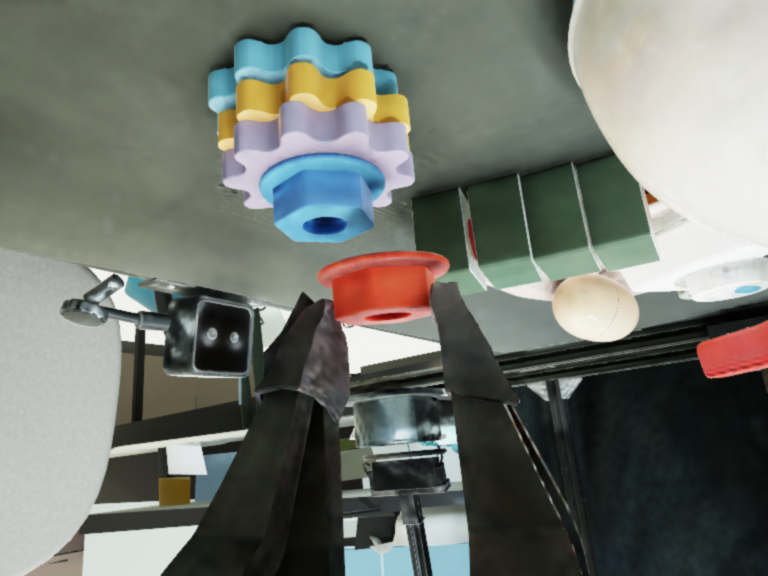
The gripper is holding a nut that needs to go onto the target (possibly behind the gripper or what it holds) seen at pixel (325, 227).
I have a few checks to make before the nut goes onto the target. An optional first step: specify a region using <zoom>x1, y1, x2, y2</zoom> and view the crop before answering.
<zoom>190, 30, 540, 380</zoom>
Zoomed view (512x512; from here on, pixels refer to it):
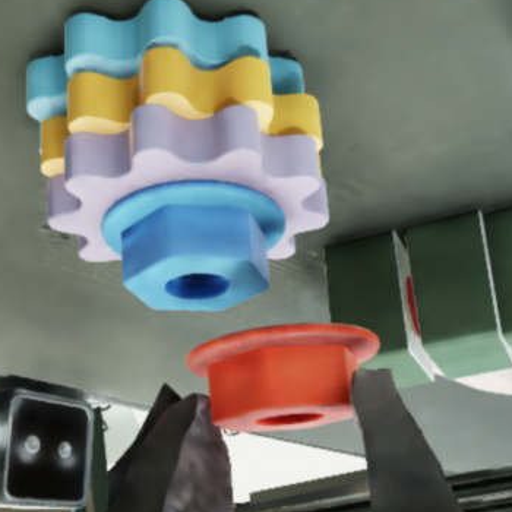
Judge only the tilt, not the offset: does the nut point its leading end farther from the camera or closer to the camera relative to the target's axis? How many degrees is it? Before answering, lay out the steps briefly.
Leading end at (282, 348)
10 mm back along its center line: (287, 403)
If it were straight, that would be at (286, 402)
The difference has a component of 1.3 px farther from the camera
At about 1.49 px/mm, that's 1.3 / 1.49 = 0.9 mm
Its rear end leans asin(0.9 / 10) = 5° that way, so its leading end points closer to the camera
Final answer: 5 degrees closer
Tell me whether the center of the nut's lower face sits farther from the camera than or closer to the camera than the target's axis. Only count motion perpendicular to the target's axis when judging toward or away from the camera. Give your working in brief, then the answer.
Leading end at (282, 348), target at (198, 288)
Gap along the axis ≈ 13.5 mm
Pushed straight on, it lands at (275, 278)
Its miss has a component of 4.1 px closer to the camera
Scale that way ≈ 2.17 px/mm
Offset = 4.1 / 2.17 = 1.9 mm
Final answer: closer
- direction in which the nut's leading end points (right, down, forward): [-0.10, -0.97, 0.20]
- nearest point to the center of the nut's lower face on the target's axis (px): (202, 357)
